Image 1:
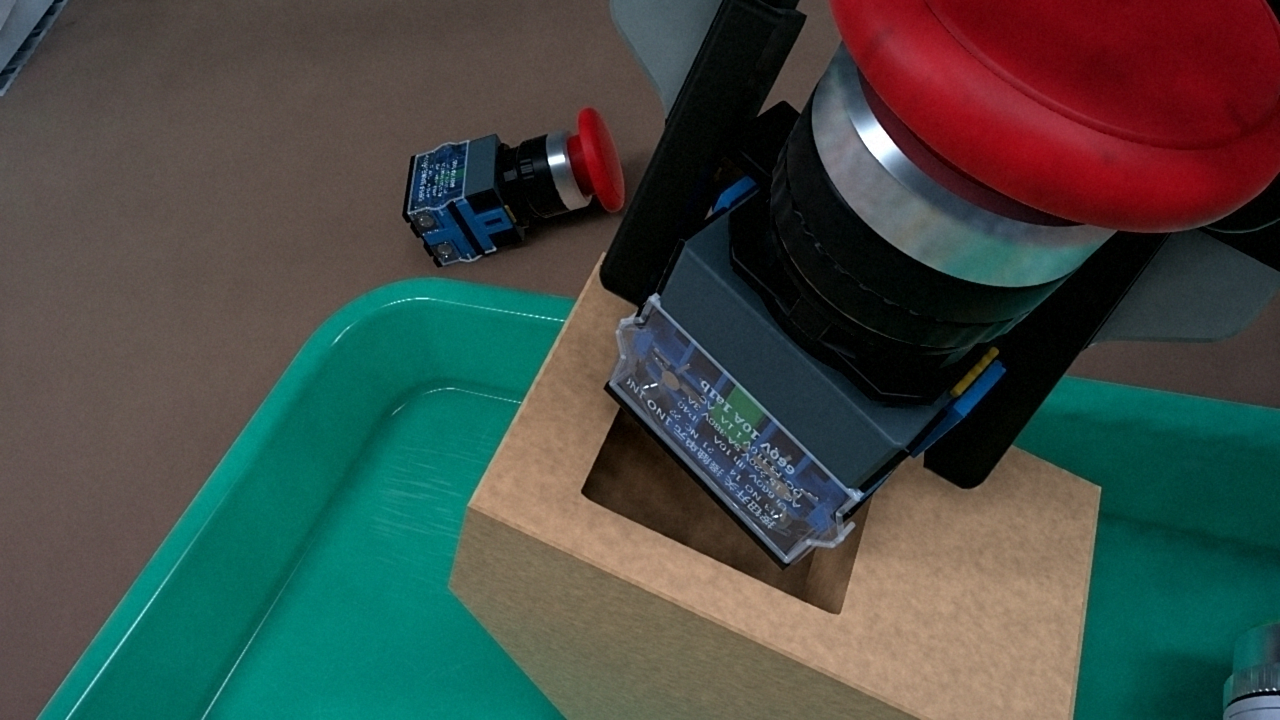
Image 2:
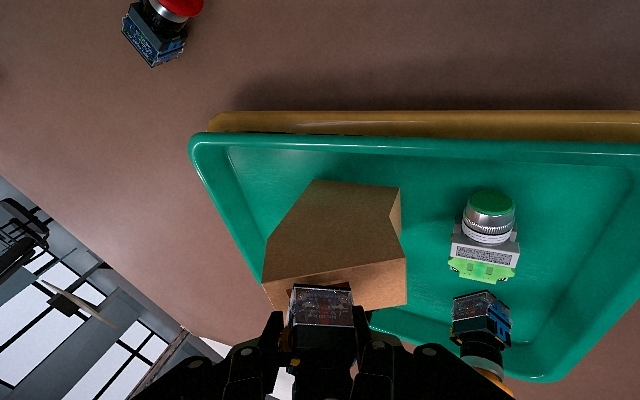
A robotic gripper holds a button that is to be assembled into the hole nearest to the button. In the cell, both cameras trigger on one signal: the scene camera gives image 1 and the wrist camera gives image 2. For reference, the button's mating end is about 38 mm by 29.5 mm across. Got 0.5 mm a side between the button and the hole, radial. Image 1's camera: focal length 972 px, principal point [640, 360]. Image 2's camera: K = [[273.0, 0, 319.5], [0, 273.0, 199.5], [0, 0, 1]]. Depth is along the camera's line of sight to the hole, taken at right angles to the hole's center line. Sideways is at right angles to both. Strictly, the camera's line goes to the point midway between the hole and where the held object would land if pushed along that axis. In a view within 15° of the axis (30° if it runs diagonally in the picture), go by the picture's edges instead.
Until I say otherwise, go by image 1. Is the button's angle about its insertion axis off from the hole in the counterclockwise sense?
No.

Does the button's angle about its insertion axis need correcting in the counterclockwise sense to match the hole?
Yes.

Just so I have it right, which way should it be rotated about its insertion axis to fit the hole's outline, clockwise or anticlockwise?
Anticlockwise

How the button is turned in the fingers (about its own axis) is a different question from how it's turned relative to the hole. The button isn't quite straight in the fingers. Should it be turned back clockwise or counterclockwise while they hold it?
It should be turned back counterclockwise, 16 degrees.

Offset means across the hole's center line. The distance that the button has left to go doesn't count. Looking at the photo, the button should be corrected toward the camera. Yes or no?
Yes
